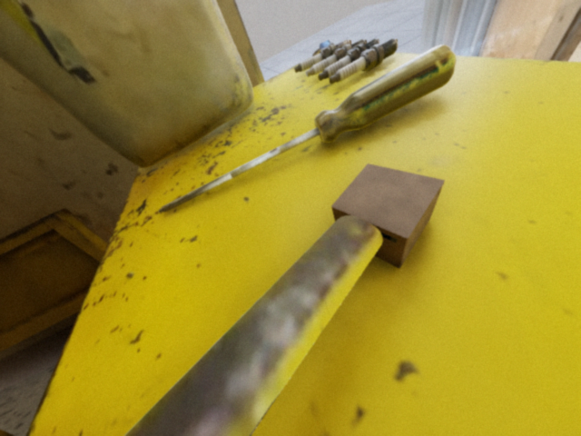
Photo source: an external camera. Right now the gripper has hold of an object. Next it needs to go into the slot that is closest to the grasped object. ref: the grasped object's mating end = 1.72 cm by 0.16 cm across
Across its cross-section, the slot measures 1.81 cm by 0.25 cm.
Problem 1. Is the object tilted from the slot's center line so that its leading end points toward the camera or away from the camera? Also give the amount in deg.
Away, 15 degrees
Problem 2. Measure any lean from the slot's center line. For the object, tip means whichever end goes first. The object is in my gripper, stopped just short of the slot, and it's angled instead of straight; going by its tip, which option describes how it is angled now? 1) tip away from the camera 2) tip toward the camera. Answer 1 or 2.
1
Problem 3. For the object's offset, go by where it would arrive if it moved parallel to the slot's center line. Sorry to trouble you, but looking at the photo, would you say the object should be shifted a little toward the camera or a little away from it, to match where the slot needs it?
away
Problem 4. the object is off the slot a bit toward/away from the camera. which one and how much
toward, 7 mm
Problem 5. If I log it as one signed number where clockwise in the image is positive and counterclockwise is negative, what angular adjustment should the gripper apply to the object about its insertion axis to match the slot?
-11°
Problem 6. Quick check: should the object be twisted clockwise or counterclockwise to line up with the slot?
counterclockwise
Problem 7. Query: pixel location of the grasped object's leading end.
[365, 222]
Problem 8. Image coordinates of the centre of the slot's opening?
[368, 228]
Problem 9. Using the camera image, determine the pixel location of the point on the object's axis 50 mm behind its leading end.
[267, 338]
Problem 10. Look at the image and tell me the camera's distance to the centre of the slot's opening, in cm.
8.2 cm
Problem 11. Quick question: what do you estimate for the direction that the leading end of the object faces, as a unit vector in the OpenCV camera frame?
[0.67, -0.54, 0.50]
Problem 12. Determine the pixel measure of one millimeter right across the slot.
2.6
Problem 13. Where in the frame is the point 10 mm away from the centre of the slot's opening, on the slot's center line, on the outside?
[354, 247]
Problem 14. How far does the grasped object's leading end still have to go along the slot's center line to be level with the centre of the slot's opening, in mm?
2 mm
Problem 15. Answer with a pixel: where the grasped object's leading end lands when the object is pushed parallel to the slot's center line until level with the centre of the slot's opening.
[369, 218]
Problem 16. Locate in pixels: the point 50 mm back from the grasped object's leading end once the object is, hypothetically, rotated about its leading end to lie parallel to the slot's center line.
[275, 343]
